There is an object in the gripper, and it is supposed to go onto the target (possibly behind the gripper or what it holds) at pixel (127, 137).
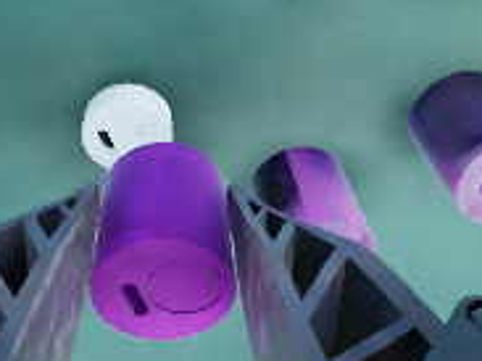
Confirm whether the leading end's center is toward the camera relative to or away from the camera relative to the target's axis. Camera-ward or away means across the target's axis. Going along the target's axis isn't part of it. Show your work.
Leading end at [164, 190], target at [127, 137]
Gap along the axis ≈ 18.1 mm
Pushed straight on, it lands at [163, 145]
Its miss has a component of 6.5 px away from the camera
Scale that way ≈ 3.22 px/mm
Offset = 6.5 / 3.22 = 2.0 mm
Answer: away

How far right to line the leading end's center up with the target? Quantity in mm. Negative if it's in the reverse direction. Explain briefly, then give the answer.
Leading end at [164, 190], target at [127, 137]
Gap along the axis ≈ 18.1 mm
Pushed straight on, it lands at [163, 145]
Its miss has a component of 35.7 px right
Scale that way ≈ 3.93 px/mm
Offset = 35.7 / 3.93 = 9.1 mm
Answer: -9.1

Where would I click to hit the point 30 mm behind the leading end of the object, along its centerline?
[163, 293]

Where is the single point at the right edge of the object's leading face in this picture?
[223, 191]

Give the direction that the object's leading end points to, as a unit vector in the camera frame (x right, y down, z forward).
[-0.05, -0.53, 0.84]

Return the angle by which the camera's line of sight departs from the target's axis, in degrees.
34 degrees

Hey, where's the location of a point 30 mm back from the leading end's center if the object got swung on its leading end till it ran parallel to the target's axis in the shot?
[166, 293]
